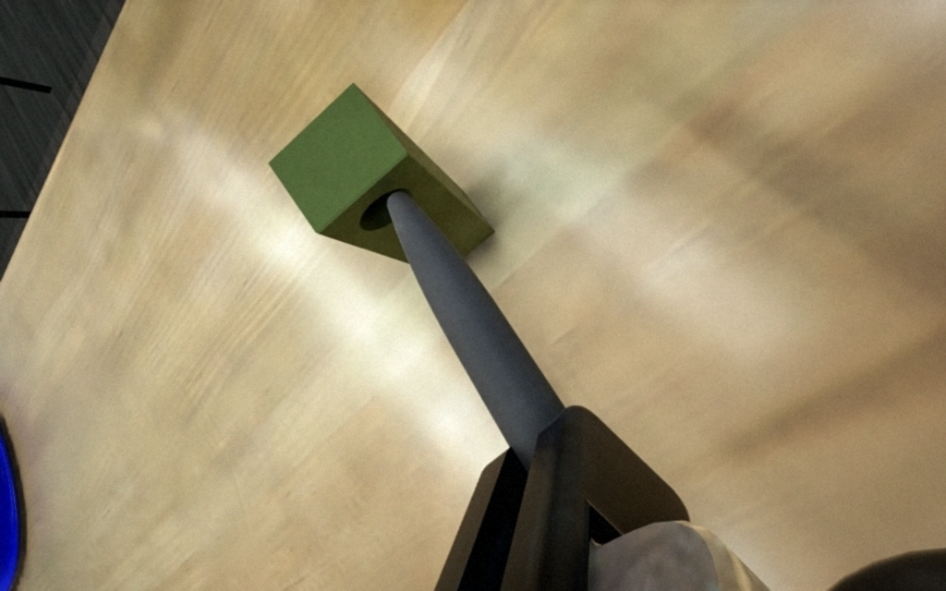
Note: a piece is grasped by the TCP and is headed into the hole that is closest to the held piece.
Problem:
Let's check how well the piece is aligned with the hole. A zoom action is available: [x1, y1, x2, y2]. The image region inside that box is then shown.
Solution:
[290, 80, 530, 320]
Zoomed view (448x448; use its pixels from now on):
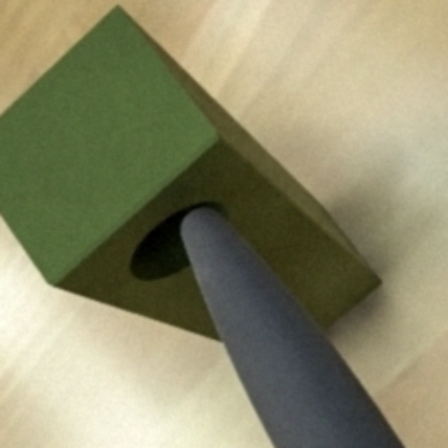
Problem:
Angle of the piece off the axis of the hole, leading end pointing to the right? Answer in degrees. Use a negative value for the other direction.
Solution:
3
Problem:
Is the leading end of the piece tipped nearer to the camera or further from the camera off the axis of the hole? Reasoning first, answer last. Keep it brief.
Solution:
If it were straight, the piece would be seen about 64° from end-on
It's seen about 48° from end-on
Its rear end leans 64 - 48 = 16° nearer to the camera, so its leading end points further from the camera
=> further
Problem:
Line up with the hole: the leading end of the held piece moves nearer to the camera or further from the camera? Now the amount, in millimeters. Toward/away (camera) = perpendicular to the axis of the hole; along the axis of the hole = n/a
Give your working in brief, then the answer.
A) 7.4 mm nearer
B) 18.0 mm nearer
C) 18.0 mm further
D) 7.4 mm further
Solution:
Leading end at (197, 220), hole at (180, 242)
Gap along the axis ≈ 2.7 mm
Pushed straight in, it lands at (183, 201)
Its miss has a component of 31.2 px nearer to the camera
Scale that way ≈ 4.23 px/mm
Offset = 31.2 / 4.23 = 7.4 mm
=> D
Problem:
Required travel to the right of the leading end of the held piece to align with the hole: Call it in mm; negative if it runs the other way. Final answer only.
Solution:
-2.9
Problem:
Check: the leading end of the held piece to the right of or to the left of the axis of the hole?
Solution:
right
